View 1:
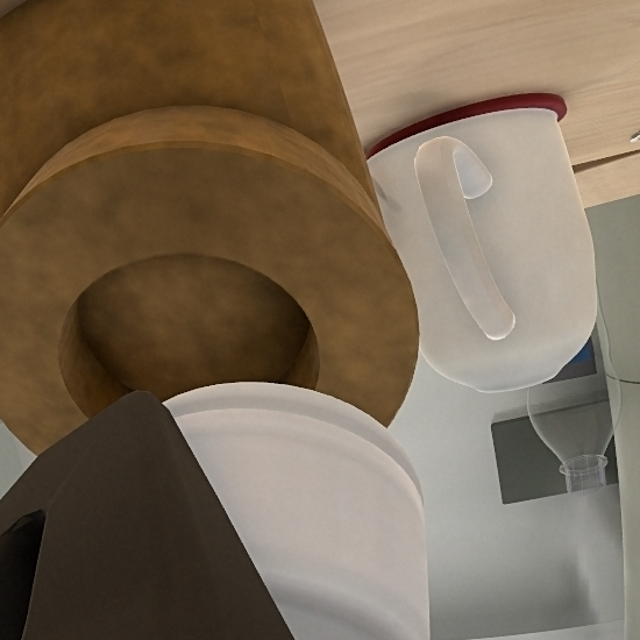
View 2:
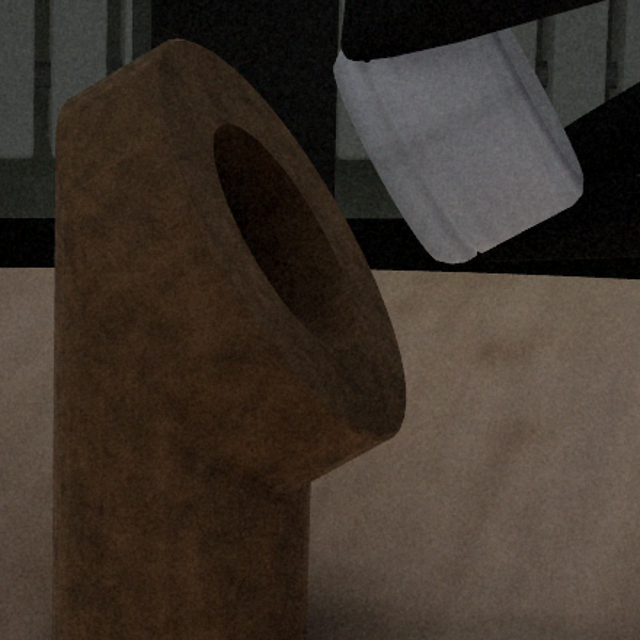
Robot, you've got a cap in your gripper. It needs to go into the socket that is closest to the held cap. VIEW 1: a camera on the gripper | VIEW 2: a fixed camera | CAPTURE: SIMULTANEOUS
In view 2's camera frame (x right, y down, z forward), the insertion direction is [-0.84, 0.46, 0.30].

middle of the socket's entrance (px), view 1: (187, 370)
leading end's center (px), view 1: (267, 485)
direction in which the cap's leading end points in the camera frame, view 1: [0.21, -0.55, 0.81]
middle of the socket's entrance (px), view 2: (285, 236)
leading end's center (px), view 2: (386, 163)
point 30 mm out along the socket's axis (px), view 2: (474, 128)
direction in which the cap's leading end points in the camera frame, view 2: [-0.87, 0.46, 0.15]
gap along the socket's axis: 20 mm
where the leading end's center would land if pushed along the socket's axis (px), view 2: (260, 235)
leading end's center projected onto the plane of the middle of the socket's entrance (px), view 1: (262, 369)
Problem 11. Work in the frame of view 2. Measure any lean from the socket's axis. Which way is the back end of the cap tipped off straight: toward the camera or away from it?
The back end is tipped away from the camera.
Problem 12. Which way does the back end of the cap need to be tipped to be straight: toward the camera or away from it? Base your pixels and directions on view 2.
The back end needs to be tipped toward the camera.
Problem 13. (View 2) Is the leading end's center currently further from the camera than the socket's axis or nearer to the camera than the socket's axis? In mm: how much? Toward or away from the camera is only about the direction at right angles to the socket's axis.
10 mm nearer
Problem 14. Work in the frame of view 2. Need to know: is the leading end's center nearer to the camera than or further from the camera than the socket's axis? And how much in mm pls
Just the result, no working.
10 mm nearer
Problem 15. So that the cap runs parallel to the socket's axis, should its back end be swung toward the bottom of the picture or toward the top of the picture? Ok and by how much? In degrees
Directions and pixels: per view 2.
1 degree up
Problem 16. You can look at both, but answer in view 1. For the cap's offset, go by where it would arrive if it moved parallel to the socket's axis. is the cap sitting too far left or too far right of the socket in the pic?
too far right
